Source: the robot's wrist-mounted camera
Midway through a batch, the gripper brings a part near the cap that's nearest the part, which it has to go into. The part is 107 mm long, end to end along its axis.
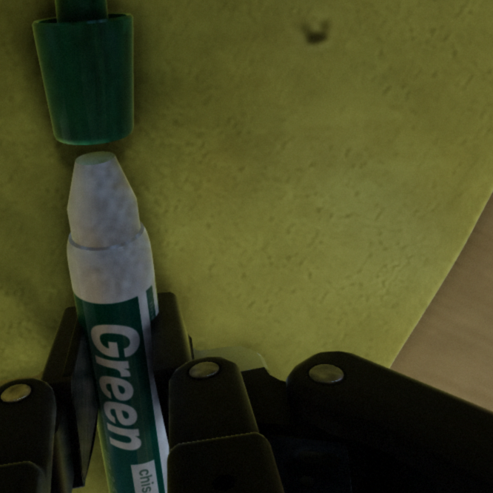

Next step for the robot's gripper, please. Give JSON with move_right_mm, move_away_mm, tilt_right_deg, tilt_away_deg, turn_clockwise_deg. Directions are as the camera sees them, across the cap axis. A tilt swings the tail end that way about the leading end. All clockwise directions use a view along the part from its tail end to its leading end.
{"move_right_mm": 0.4, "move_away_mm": 3.0, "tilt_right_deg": -3, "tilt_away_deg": 0, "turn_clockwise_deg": 0}
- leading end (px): [94, 157]
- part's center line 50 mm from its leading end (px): [126, 364]
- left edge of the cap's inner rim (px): [57, 136]
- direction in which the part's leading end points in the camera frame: [-0.12, -0.94, -0.31]
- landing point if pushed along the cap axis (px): [92, 137]
